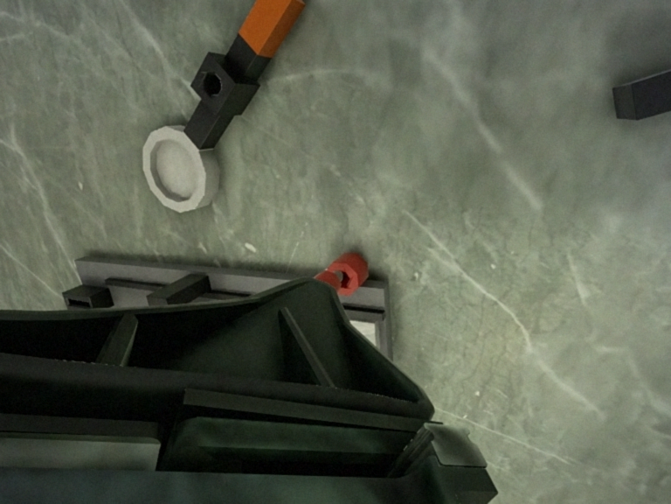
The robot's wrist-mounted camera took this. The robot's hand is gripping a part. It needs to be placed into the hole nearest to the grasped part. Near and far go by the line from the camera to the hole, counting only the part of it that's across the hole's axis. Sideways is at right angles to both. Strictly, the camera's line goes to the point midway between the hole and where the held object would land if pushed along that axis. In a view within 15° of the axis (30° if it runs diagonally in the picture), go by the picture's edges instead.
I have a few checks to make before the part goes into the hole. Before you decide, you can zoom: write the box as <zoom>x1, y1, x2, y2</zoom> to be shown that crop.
<zoom>290, 200, 390, 300</zoom>
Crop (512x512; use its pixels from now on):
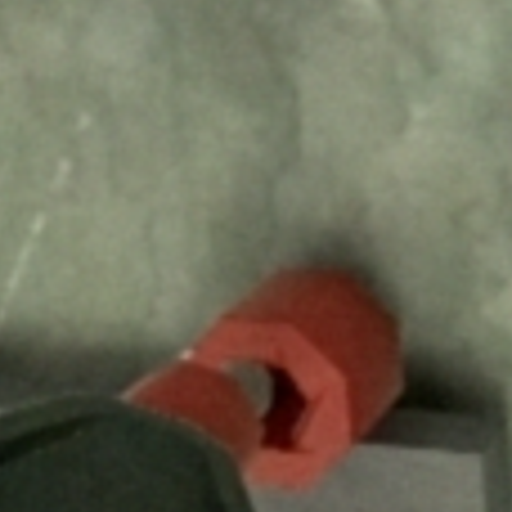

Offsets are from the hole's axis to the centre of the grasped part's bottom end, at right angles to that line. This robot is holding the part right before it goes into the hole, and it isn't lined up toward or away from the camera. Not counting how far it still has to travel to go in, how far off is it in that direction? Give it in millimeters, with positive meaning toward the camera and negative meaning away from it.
+4.6 mm

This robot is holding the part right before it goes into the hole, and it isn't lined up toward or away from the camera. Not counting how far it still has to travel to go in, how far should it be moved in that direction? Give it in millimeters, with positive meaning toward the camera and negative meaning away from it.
-4.6 mm

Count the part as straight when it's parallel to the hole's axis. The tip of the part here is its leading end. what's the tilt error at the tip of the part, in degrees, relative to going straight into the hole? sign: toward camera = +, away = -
-4°
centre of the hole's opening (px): (264, 404)
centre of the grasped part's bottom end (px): (253, 380)
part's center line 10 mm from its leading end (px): (212, 415)
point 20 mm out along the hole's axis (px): (174, 491)
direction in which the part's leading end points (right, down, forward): [0.39, -0.26, 0.88]
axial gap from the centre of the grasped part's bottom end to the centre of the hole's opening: 5.3 mm
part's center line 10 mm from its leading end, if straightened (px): (209, 422)
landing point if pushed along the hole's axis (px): (276, 359)
